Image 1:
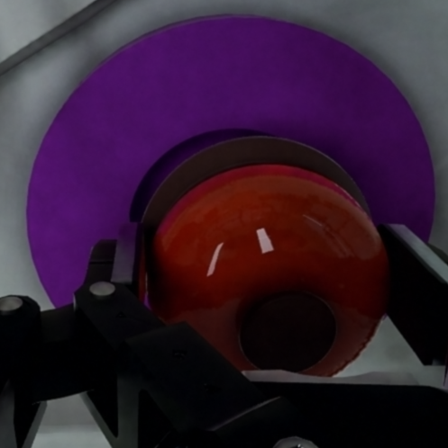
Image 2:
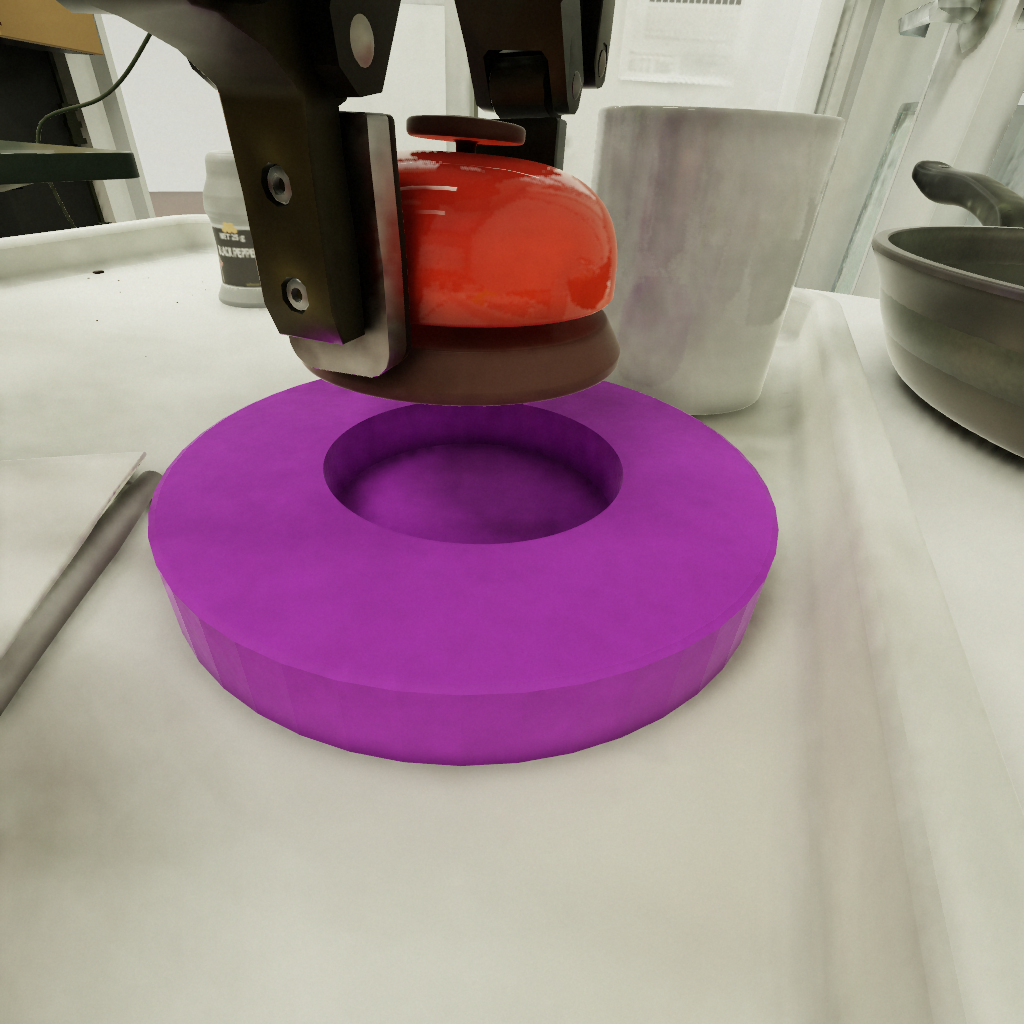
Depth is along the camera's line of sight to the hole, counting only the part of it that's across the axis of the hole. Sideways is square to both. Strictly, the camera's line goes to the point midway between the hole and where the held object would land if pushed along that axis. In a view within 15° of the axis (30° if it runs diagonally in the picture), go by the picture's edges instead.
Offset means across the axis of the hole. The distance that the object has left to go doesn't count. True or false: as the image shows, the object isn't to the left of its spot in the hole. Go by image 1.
True

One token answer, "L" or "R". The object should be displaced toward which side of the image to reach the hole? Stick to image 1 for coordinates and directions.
L

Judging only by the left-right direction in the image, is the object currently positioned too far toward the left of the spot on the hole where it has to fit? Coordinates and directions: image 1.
No

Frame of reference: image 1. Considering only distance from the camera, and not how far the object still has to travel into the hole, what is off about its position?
It is too close to the camera

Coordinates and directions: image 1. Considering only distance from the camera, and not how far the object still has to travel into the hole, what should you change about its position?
Move it farther from the camera

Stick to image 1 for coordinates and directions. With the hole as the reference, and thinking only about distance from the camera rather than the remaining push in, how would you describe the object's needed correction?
Further from the camera
